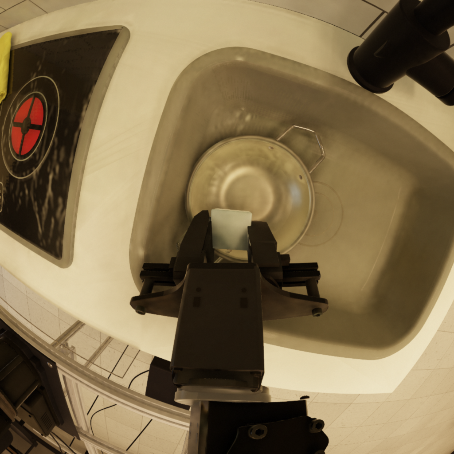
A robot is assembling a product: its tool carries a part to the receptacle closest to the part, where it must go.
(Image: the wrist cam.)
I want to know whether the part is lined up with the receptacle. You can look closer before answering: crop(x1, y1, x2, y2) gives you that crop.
crop(70, 100, 330, 360)
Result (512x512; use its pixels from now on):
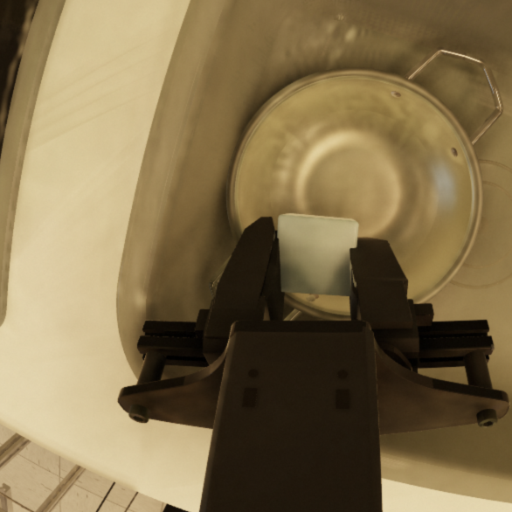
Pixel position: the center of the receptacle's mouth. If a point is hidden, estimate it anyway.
(354, 197)
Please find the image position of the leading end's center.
(319, 247)
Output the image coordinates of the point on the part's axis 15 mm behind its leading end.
(317, 252)
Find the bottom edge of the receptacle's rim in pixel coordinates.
(352, 315)
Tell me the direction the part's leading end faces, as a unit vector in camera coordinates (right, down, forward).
[0.06, -0.12, 0.99]
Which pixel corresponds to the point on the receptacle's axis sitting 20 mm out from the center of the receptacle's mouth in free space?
(355, 201)
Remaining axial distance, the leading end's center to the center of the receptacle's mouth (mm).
Unclear from nearly end-on: probably 0 to 13 mm. A side view would settle it.
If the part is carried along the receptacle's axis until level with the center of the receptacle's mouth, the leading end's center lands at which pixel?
(320, 243)
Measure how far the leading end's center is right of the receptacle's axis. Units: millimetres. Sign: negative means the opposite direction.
-12.7
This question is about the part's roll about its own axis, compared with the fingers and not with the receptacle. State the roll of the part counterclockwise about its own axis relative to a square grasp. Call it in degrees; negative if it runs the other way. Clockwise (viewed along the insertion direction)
-5
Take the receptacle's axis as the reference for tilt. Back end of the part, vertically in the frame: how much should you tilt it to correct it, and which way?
4°, down
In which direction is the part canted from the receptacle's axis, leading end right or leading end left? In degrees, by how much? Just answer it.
1° left
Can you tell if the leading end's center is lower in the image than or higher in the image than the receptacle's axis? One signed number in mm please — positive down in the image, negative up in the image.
17.8
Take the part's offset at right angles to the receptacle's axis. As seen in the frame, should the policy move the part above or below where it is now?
Above
